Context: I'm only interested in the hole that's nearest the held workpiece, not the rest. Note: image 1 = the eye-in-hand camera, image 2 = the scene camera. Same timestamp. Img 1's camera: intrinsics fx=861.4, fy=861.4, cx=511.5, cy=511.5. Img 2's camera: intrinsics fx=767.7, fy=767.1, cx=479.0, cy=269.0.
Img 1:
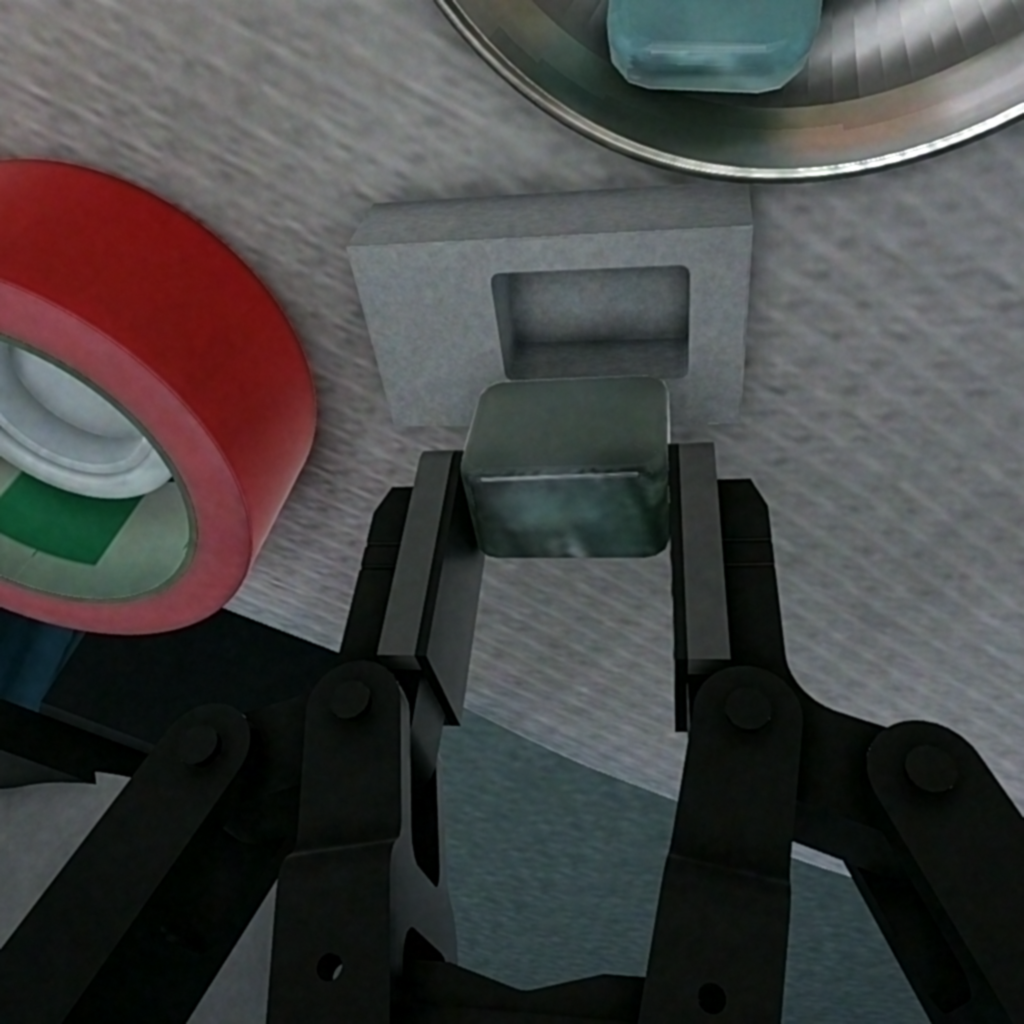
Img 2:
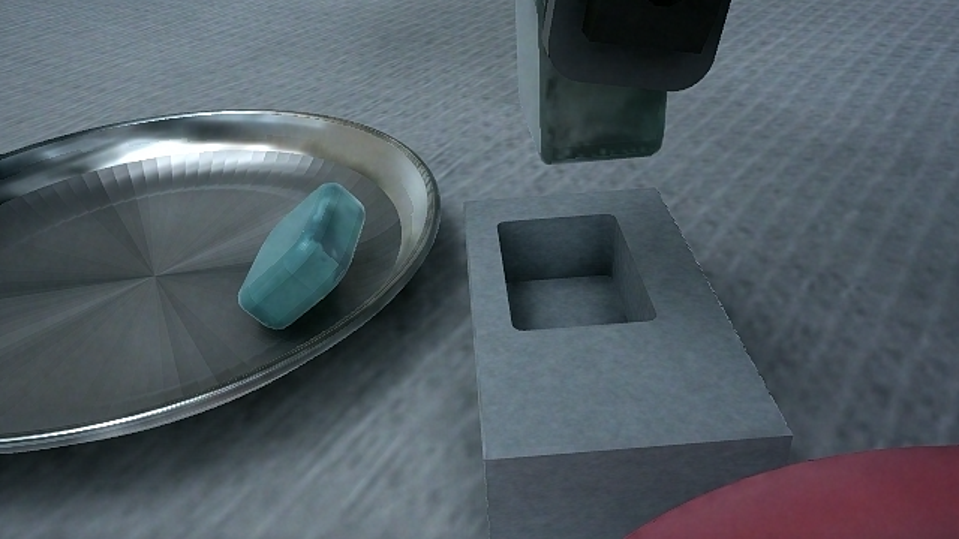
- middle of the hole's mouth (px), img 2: (569, 265)
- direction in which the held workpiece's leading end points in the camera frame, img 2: [0.06, 0.84, 0.53]
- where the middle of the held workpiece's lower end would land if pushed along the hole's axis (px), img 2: (581, 265)
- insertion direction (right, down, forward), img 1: [0.15, -0.68, 0.72]
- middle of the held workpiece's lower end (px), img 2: (584, 130)
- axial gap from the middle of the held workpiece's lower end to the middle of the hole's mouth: 26.6 mm
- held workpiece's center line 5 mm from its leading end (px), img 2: (584, 101)
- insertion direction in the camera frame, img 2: [0.05, 0.84, 0.54]
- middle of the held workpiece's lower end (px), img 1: (578, 419)
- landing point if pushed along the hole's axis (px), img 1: (591, 337)
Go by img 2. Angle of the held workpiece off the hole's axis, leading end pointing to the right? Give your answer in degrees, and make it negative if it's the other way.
0
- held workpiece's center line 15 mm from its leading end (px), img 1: (570, 475)
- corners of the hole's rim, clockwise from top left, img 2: (496, 221), (614, 213), (659, 320), (512, 331)
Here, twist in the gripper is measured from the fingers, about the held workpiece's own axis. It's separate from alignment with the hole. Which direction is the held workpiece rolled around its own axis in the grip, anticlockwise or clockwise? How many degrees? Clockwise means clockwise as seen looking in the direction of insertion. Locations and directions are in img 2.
1° anticlockwise
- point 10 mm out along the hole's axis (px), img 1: (586, 355)
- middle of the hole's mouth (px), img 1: (591, 327)
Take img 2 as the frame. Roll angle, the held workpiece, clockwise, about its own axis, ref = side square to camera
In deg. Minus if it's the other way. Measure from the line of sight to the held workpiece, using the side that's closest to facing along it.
-11
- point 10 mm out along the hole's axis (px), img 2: (569, 218)
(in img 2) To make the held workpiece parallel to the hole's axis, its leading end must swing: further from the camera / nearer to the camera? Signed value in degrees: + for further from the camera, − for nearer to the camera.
1
